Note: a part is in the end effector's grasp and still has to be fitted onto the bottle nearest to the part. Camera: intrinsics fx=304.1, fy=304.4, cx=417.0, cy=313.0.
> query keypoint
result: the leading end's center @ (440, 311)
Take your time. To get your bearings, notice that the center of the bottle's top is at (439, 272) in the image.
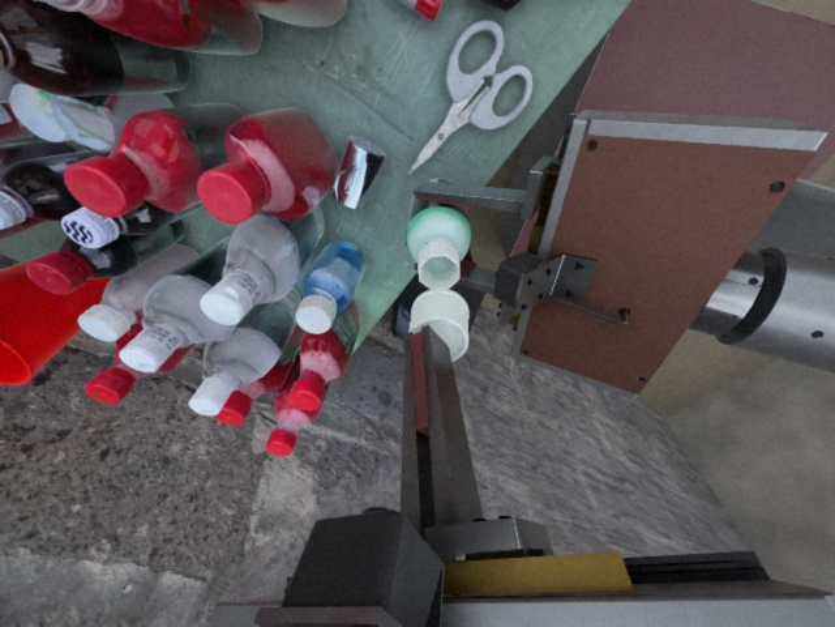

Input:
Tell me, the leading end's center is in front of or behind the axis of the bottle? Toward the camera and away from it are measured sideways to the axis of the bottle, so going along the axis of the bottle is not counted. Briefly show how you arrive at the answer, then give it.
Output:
Leading end at (440, 311), bottle at (439, 272)
Gap along the axis ≈ 22.5 mm
Pushed straight on, it lands at (439, 288)
Its miss has a component of 15.8 px away from the viewer
Scale that way ≈ 1.43 px/mm
Offset = 15.8 / 1.43 = 11.0 mm
Final answer: Behind

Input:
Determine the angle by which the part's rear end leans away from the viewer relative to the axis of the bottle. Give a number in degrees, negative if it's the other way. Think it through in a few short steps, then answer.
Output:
If it were straight, the part would be seen about 38° from end-on
It's seen about 35° from end-on
Its rear end leans 38 - 35 = 3° toward the viewer, so its leading end points away from the viewer
Final answer: -3

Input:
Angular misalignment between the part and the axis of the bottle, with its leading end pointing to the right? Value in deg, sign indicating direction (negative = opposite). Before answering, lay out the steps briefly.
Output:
Leading end at (440, 311)
20 mm back along its center line: (438, 334)
If it were straight, that would be at (440, 336)
The difference has a component of 2.2 px to the left
At about 2.02 px/mm, that's 2.2 / 2.02 = 1.1 mm
Its rear end leans asin(1.1 / 20) = 3° that way, so its leading end points to the right
Final answer: 3

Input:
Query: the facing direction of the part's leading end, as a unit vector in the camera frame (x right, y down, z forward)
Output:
[0.10, -0.57, 0.82]

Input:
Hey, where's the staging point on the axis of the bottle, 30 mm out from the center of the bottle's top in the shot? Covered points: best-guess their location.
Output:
(439, 303)

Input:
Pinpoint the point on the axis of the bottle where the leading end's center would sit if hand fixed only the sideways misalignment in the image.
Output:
(439, 295)

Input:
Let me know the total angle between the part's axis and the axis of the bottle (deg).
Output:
5
